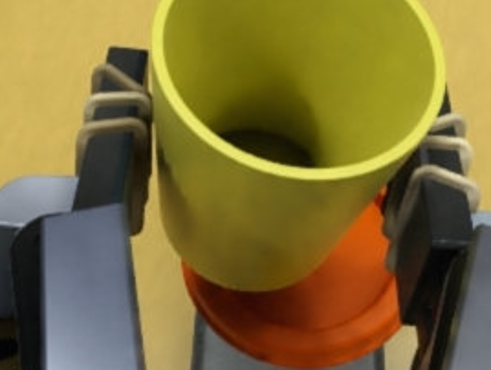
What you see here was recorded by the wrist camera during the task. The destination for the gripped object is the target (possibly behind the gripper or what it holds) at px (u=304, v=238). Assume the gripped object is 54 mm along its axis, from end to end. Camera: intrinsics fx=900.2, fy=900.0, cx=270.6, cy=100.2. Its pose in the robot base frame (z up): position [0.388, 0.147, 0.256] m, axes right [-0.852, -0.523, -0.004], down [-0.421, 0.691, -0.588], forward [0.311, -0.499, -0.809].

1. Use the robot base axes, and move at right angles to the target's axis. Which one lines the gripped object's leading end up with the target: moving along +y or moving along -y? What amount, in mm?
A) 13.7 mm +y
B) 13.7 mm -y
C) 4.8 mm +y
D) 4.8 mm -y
D

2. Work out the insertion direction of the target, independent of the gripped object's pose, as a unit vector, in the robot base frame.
[0.00, 0.00, -1.00]

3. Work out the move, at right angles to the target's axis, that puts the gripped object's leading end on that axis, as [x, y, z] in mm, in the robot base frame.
[-10.1, -4.8, 0.0]

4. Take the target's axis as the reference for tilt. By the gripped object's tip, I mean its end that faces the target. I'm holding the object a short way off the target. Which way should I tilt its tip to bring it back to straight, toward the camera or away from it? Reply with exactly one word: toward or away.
toward

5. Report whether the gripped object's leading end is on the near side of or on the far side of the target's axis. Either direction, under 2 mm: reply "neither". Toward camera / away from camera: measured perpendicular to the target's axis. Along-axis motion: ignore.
neither

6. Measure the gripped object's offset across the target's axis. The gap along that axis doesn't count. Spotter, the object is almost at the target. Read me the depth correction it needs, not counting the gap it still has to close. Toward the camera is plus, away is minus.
+1.1 mm

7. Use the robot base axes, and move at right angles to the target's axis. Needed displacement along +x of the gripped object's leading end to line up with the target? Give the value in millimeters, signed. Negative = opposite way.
-10.1

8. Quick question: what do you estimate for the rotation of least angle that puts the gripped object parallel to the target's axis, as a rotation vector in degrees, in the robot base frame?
[-3, 10, 0]

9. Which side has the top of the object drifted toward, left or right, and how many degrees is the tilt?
Right, 10°
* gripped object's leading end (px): (250, 207)
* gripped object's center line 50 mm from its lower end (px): (297, 61)
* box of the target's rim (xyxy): [211, 158, 398, 327]
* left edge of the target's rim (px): (209, 237)
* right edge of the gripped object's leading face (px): (339, 214)
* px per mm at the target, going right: 4.8
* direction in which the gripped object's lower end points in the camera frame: [-0.16, 0.55, 0.82]
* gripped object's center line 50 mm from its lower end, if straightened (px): (242, 47)
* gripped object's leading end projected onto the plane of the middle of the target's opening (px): (251, 233)
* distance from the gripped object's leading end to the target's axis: 11.2 mm
